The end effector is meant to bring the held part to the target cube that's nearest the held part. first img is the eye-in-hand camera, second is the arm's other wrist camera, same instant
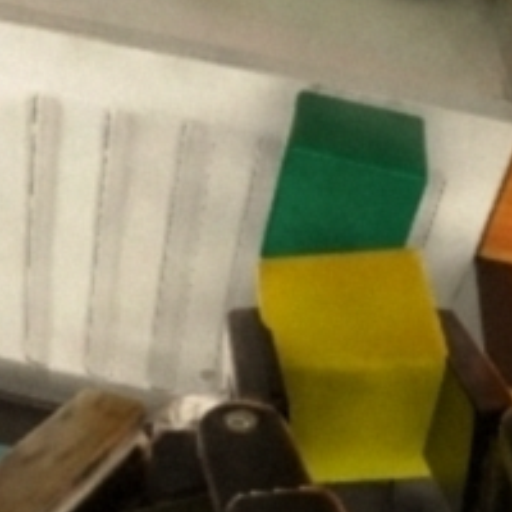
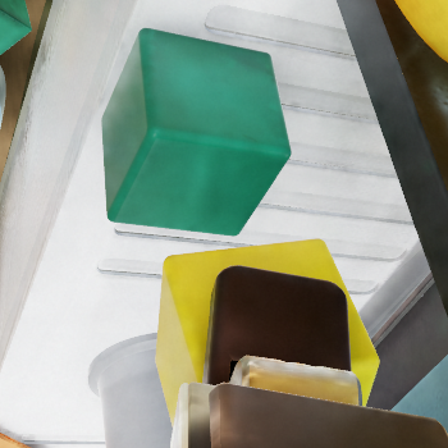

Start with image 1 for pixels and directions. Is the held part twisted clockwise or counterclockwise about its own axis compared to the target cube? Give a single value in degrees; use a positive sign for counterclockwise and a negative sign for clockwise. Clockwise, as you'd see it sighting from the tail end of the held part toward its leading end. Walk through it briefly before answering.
Across its leading end, its midline runs from (258, 316) to (413, 306)
Matched to the target cube, that would run from (260, 302) to (409, 319)
So it's rolled about 14° counterclockwise
Answer: 14

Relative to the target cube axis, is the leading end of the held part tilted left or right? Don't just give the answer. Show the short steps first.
Leading end at (335, 311)
20 mm back along its center line: (349, 388)
If it were straight, that would be at (329, 380)
The difference has a component of 20.8 px right
At about 5.85 px/mm, that's 20.8 / 5.85 = 3.6 mm
Its tail end leans asin(3.6 / 20) = 10° that way, so its leading end points left
Answer: Left

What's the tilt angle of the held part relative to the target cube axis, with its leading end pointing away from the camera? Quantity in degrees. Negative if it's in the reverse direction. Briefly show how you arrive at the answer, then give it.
Leading end at (335, 311)
20 mm back along its center line: (349, 388)
If it were straight, that would be at (329, 380)
The difference has a component of 6.9 px farther from the camera
At about 4.35 px/mm, that's 6.9 / 4.35 = 1.6 mm
Its tail end leans asin(1.6 / 20) = 5° that way, so its leading end points closer to the camera
Answer: -5

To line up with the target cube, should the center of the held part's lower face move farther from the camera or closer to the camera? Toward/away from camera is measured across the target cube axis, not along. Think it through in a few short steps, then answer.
Image 1: leading end at (335, 311), target cube at (340, 223)
Image 2: leading end at (236, 298), target cube at (199, 191)
Let g be the gap along the axis, d the offset away from image 1's camera, and s the offset to the right in image 1
s ≈ 0.7 mm
In image 1 it looks 16.6 mm out along the axis: 0.53 g + 0.85 d = 16.6
In image 2 it looks 20.6 mm out along the axis: 0.8 g + 0.16 d - 0.58 s = 20.6
Solving: g = 25.5 mm, d = 3.6 mm
Answer: Closer

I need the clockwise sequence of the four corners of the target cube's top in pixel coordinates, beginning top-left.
(286, 146), (431, 179), (389, 294), (257, 262)

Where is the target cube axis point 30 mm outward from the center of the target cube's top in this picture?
(332, 309)

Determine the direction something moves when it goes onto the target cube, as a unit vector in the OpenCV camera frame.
[0.18, -0.59, 0.79]

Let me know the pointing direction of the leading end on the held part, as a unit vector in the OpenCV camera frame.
[0.00, -0.66, 0.75]

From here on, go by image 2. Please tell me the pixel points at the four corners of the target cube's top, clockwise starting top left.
(152, 132), (295, 154), (238, 240), (106, 226)

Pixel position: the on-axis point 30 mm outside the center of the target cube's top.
(219, 321)

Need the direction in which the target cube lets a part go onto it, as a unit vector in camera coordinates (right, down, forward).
[-0.18, -0.79, 0.59]

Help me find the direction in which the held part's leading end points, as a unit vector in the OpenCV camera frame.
[-0.30, -0.67, 0.68]

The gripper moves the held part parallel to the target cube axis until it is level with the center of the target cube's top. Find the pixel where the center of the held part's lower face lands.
(218, 189)

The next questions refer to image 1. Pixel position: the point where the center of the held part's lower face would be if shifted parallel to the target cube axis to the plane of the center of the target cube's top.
(342, 238)
